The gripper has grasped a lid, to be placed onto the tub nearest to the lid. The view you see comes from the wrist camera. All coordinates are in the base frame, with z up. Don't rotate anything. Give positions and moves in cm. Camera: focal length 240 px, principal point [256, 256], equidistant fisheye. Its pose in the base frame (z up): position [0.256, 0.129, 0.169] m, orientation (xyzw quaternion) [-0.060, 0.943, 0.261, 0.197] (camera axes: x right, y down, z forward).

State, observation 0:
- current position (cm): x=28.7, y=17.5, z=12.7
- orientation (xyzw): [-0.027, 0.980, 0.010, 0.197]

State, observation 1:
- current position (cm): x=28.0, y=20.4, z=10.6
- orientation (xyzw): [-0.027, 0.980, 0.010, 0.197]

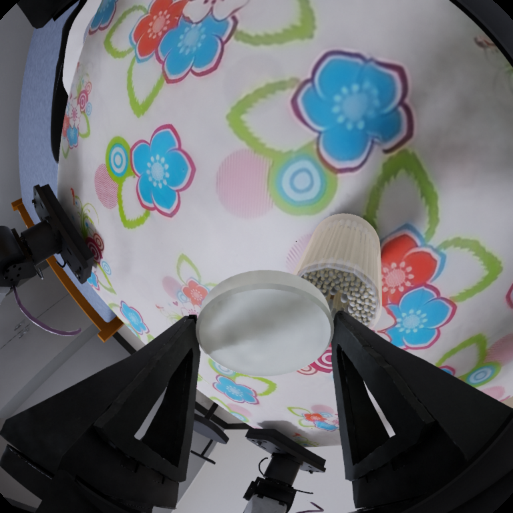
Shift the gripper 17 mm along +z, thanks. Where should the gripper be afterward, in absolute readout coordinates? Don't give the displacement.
x=28.0, y=20.4, z=12.3

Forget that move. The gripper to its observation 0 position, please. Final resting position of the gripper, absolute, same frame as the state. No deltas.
x=28.7, y=17.5, z=12.7

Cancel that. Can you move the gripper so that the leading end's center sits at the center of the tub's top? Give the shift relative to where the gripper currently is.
x=-2.5, y=0.9, z=-3.2
